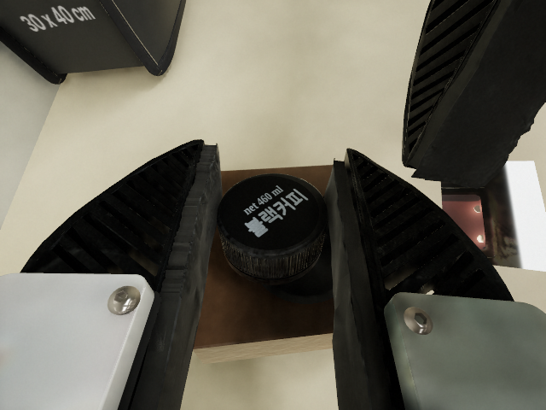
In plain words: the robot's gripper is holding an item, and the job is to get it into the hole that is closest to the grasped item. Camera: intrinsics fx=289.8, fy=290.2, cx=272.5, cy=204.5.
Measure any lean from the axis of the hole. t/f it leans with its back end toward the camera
false

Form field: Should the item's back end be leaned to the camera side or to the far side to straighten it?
The back end should be leaned 3.9° to the camera side.

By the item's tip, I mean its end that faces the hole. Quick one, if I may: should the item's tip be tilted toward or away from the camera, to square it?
Away

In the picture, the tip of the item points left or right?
right

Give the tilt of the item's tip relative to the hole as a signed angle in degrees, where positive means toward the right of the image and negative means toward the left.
+2.2°

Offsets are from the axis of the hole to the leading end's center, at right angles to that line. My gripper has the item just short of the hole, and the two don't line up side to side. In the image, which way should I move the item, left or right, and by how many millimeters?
Right, 13.2 mm

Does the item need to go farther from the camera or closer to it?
Farther from the camera, by 2.5 mm.

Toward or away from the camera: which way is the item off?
Toward the camera
